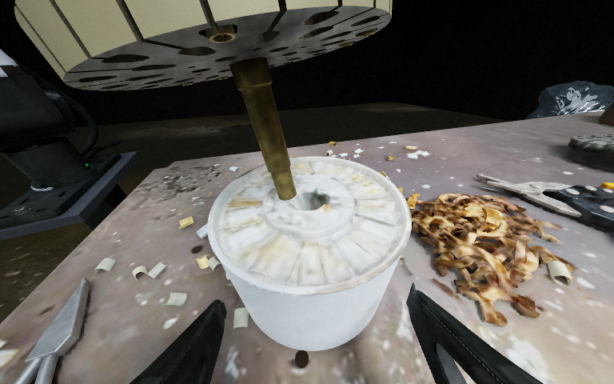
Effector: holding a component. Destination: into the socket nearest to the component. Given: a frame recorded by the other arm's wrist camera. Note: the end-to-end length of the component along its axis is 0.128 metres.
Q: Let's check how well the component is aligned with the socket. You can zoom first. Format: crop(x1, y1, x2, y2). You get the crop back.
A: crop(230, 120, 360, 250)
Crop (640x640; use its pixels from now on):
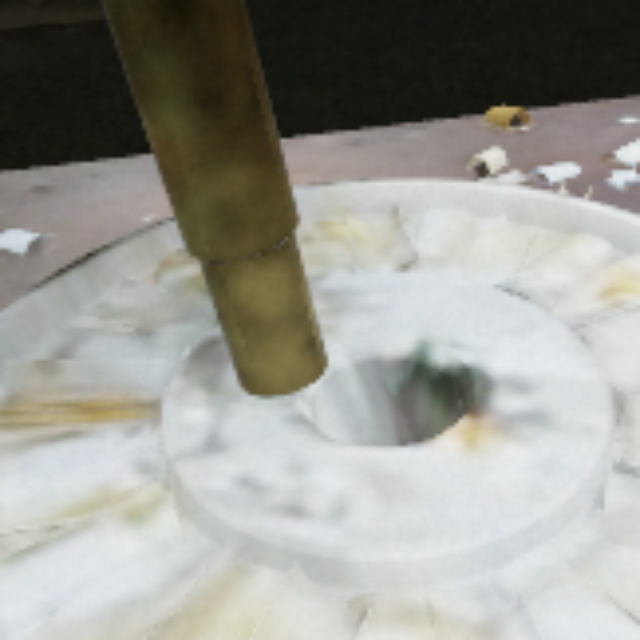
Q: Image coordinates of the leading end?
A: [283, 371]
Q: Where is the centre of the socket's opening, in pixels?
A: [384, 386]
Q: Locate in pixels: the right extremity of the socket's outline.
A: [471, 378]
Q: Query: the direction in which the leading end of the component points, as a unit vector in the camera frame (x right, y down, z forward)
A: [0.19, 0.83, 0.52]
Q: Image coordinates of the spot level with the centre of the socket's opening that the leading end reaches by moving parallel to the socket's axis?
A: [286, 389]
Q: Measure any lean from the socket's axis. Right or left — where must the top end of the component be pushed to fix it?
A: It must be pushed to the right.
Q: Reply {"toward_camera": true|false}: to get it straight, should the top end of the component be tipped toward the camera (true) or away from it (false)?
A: {"toward_camera": true}
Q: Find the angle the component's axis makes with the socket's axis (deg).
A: 10°
